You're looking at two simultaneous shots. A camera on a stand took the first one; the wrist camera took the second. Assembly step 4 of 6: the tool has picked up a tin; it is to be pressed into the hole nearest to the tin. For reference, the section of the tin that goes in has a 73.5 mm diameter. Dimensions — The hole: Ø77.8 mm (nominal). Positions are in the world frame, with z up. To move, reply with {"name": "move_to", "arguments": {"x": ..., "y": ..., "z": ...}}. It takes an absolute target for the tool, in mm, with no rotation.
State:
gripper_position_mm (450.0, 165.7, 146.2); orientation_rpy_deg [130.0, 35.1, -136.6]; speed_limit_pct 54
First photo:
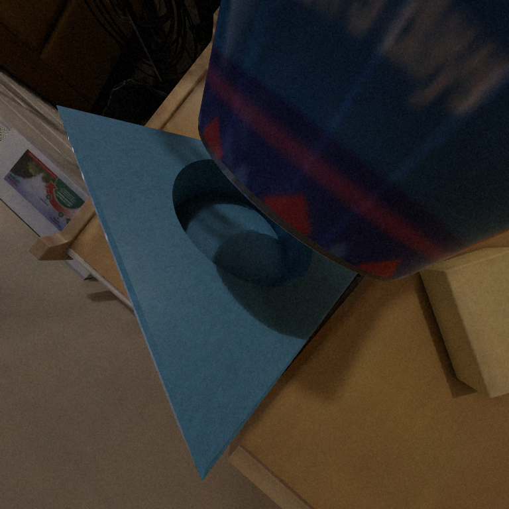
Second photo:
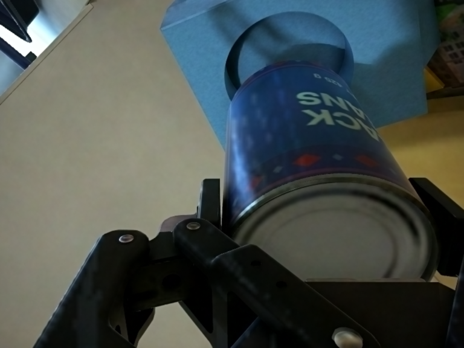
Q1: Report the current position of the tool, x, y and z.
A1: (450.0, 165.7, 146.2)
